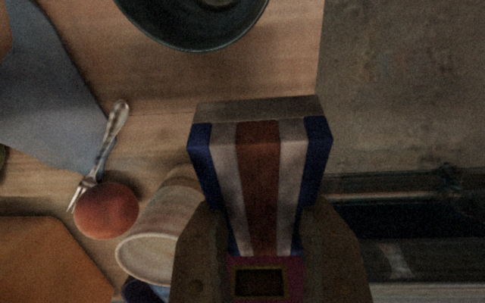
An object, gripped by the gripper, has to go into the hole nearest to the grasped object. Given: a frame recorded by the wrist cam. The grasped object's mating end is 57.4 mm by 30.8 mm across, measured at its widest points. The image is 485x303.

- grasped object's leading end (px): (264, 237)
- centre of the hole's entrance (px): (258, 280)
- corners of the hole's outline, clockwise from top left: (235, 267), (281, 266), (284, 296), (234, 296)
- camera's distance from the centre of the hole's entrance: 32.6 cm
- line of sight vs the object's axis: 22.0°
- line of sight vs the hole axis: 13.6°
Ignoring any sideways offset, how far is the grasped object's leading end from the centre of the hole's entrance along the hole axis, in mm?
Can't tell exactly from nearly end-on: probably 121 to 155 mm. A look from the side would help.
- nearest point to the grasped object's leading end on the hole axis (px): (251, 239)
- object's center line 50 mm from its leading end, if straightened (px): (261, 206)
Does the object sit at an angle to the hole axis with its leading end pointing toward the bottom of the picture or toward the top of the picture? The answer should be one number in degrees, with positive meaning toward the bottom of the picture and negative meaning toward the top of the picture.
-0.4
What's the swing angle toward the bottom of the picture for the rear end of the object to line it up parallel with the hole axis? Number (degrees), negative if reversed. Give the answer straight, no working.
-0.4
